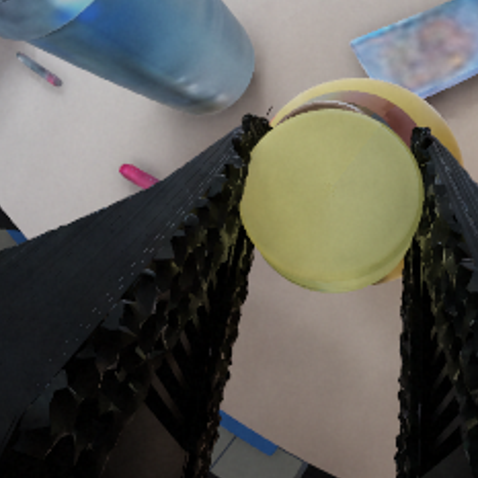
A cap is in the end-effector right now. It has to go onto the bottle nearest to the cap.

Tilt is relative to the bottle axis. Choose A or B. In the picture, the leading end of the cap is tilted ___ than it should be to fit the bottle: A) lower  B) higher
A

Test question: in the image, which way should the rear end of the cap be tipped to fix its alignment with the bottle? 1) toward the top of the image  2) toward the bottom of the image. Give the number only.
2

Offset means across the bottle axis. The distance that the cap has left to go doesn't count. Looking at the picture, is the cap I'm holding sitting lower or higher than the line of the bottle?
lower

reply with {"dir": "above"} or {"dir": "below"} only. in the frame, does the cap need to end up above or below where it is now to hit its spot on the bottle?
{"dir": "above"}

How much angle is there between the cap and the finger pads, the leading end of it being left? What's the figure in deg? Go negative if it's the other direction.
-2.2

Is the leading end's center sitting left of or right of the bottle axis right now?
right

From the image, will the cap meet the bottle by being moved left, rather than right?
Yes

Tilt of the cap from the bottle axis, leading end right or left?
left

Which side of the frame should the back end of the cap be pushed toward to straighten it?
Left

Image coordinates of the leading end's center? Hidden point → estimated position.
(333, 214)

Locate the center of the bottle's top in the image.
(321, 159)

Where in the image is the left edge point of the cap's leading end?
(252, 209)

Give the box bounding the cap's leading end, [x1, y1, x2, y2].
[252, 141, 415, 293]

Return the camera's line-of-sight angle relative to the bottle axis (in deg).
13.1

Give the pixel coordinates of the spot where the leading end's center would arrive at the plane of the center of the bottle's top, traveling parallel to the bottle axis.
(339, 214)

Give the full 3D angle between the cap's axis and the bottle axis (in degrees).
15.1

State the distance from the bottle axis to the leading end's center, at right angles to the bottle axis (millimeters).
12.1
